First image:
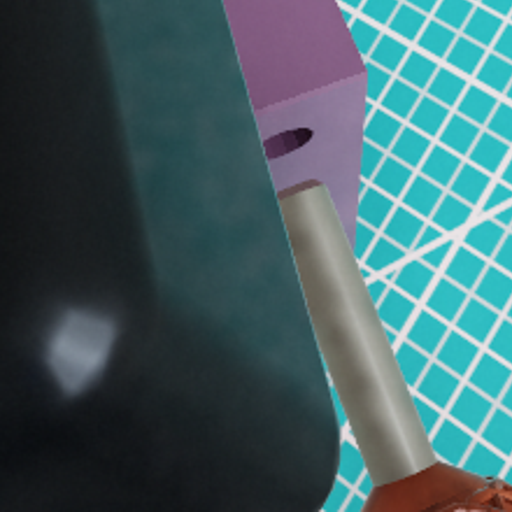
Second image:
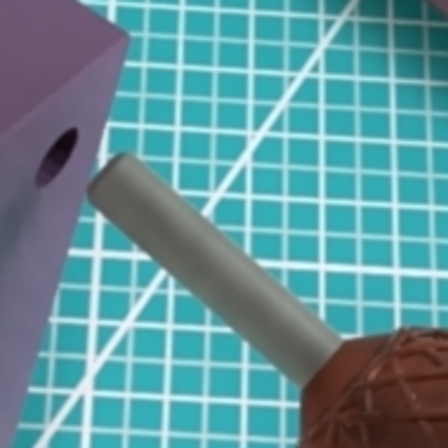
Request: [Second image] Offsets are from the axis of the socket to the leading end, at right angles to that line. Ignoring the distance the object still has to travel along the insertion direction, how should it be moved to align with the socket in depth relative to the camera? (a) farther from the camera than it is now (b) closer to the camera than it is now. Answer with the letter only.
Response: a
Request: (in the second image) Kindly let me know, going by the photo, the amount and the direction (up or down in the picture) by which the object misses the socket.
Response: Up, 1.4 mm
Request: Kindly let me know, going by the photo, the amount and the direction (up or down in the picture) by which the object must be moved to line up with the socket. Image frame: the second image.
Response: Down, 1.4 mm
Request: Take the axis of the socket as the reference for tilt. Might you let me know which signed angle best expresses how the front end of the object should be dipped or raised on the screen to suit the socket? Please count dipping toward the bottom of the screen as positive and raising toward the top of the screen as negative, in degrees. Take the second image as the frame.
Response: +8°
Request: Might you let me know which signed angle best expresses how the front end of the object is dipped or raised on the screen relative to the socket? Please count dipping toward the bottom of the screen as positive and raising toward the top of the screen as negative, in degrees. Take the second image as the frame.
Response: -8°
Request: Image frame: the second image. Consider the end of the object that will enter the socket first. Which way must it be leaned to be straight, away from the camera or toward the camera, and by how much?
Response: Away from the camera, 10°
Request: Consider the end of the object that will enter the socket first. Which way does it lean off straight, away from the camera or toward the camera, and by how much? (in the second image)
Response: Toward the camera, 10°
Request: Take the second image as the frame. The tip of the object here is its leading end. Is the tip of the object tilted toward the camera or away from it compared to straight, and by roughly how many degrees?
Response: Toward the camera, 10°
